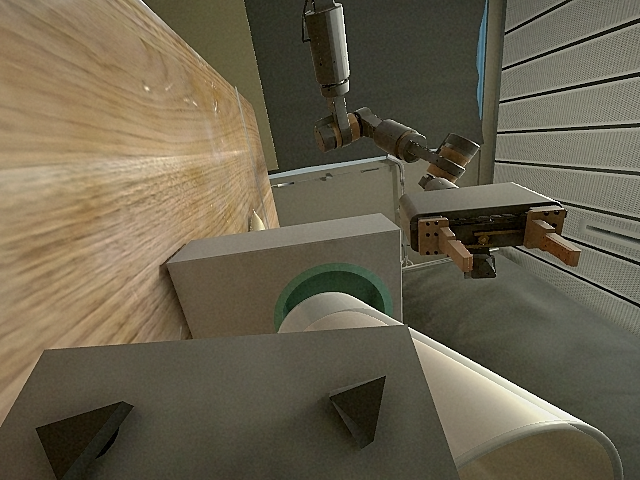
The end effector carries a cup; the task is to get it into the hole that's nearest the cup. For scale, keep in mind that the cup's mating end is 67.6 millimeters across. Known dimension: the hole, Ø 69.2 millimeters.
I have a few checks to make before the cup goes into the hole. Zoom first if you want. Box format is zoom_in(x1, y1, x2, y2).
zoom_in(170, 220, 430, 480)
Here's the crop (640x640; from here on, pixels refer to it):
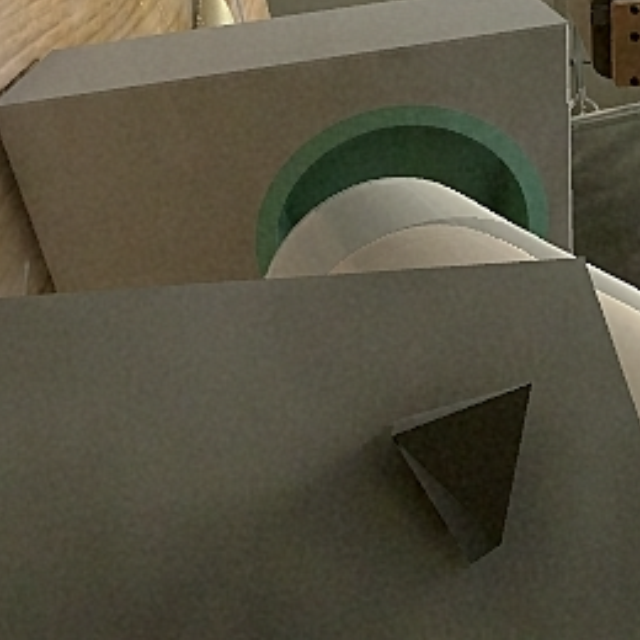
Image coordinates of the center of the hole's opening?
(404, 239)
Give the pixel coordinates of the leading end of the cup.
(382, 290)
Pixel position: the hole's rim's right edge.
(528, 214)
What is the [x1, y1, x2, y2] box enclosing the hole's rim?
[276, 125, 528, 339]
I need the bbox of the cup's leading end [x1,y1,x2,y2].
[258, 174, 492, 399]
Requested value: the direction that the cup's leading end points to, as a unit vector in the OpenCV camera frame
[-0.30, -0.21, 0.93]
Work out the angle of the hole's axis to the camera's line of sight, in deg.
37.0
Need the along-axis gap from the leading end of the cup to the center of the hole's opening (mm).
21.5
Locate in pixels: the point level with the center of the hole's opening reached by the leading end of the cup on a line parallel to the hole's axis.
(373, 236)
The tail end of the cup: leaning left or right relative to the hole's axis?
Right
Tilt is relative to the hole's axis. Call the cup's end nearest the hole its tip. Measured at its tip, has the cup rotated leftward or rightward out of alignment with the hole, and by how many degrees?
Leftward, 13.2°
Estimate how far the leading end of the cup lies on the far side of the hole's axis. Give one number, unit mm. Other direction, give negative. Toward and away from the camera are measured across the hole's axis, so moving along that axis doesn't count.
-3.0
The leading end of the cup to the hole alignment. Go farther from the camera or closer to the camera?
Farther
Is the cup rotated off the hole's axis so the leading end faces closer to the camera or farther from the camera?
Farther
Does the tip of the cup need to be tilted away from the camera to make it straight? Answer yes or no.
no
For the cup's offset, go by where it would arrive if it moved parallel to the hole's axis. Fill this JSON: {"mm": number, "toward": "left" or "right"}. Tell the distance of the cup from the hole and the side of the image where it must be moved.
{"mm": 8.0, "toward": "right"}
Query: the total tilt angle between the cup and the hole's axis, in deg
14.1
